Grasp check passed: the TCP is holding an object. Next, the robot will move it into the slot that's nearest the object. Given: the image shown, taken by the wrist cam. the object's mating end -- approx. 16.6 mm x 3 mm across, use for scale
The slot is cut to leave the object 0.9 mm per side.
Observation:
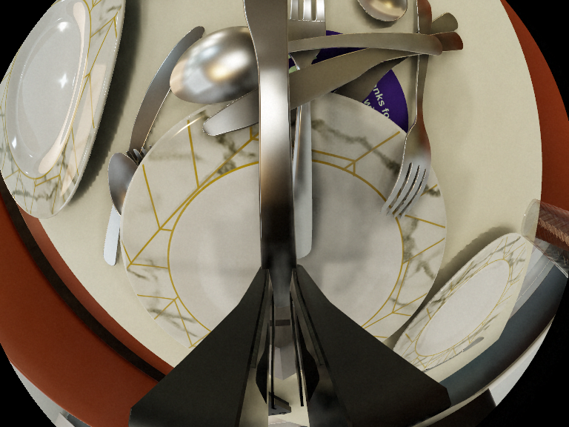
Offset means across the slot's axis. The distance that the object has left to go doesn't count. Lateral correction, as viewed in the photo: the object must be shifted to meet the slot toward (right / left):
Left

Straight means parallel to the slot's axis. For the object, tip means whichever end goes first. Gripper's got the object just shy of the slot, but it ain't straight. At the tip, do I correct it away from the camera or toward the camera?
Toward

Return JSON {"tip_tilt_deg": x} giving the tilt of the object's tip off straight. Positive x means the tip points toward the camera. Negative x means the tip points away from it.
{"tip_tilt_deg": -3}
